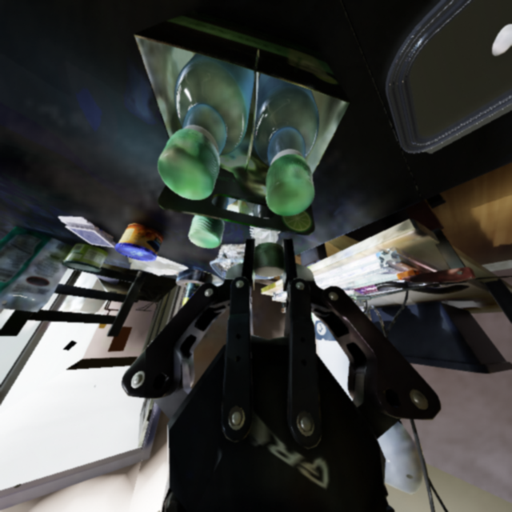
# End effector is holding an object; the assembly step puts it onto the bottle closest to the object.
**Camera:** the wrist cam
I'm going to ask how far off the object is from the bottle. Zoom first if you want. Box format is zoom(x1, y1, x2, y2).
zoom(230, 210, 330, 310)
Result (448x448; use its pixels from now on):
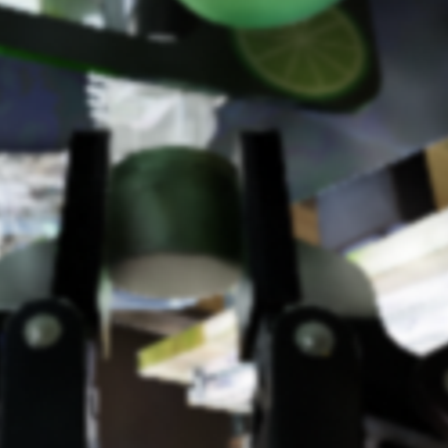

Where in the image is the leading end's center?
(174, 180)

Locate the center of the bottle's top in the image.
(154, 171)

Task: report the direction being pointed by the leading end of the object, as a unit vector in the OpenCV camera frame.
[0.05, -0.89, 0.46]

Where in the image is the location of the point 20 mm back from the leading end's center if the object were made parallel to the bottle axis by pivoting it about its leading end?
(173, 277)

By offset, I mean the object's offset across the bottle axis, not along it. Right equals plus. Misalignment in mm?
3.8 mm

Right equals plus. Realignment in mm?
-3.8 mm
